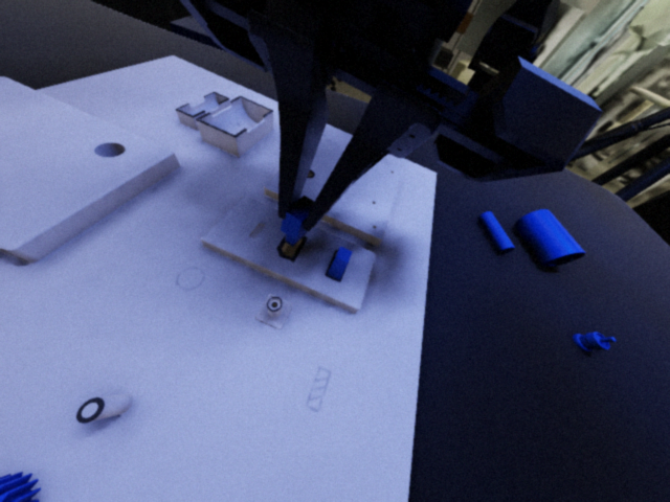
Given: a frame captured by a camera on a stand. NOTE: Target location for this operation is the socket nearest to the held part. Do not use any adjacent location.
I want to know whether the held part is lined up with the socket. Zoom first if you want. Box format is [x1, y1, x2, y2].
[230, 180, 340, 290]
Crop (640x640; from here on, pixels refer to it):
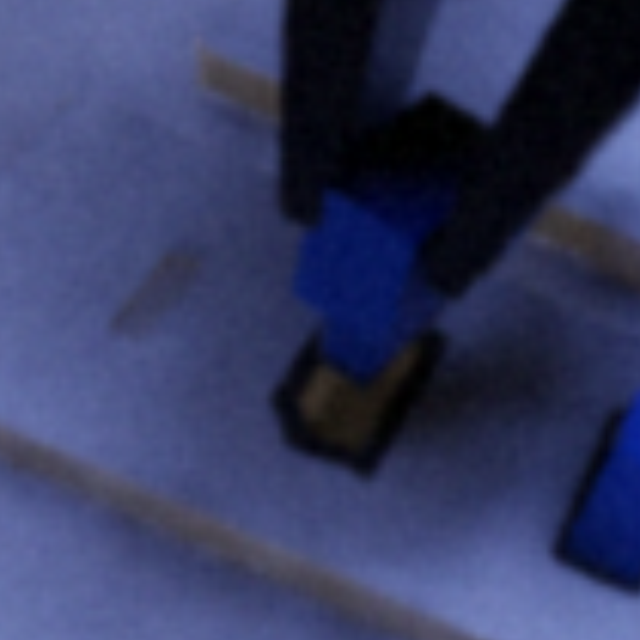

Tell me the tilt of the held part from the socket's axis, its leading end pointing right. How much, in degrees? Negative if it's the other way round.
-6

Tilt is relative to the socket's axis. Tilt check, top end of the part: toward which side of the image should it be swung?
Left
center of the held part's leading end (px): (377, 333)

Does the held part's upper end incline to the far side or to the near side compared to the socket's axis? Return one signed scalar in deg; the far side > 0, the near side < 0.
7

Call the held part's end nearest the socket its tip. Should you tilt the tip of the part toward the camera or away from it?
away
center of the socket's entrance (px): (358, 380)
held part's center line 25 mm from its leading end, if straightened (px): (392, 191)
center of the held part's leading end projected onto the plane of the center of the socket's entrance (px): (371, 381)
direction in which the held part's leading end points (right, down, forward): [-0.33, 0.60, 0.73]
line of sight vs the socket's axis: 33°
